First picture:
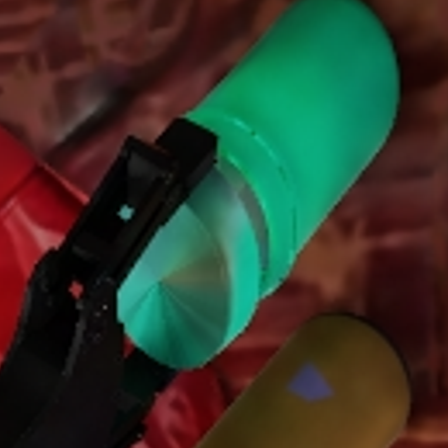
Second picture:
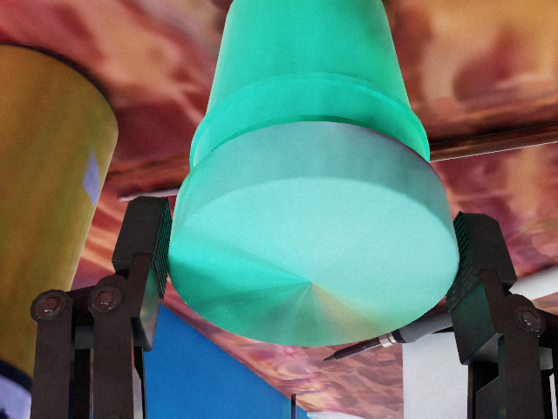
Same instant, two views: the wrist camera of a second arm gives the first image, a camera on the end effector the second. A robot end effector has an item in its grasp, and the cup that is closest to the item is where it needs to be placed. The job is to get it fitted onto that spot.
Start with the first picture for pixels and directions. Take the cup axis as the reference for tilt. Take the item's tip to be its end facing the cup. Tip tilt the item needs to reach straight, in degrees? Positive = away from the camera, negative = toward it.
+2°
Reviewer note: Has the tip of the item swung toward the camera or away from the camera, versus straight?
The tip has swung 2° toward the camera.
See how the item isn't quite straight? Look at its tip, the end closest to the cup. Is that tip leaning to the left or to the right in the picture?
Right
